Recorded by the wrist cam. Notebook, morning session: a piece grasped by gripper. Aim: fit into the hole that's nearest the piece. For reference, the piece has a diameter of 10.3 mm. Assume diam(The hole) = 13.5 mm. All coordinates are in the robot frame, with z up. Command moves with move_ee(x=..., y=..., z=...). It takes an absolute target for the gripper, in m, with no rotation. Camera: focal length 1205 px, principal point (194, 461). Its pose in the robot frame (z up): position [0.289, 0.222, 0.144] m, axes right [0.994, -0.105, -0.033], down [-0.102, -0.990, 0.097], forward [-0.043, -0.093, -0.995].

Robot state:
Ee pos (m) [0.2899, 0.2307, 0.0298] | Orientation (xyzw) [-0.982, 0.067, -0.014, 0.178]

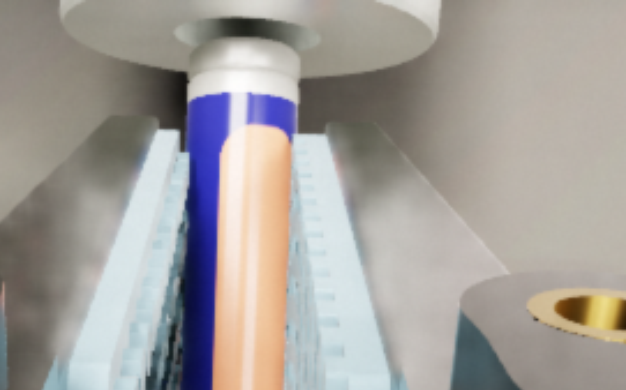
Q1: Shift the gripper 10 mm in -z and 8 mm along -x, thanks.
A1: move_ee(x=0.2819, y=0.2307, z=0.0198)
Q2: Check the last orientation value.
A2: [-0.982, 0.067, -0.014, 0.178]
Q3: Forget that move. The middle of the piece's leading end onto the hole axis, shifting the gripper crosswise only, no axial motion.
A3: move_ee(x=0.2901, y=0.2307, z=0.0298)
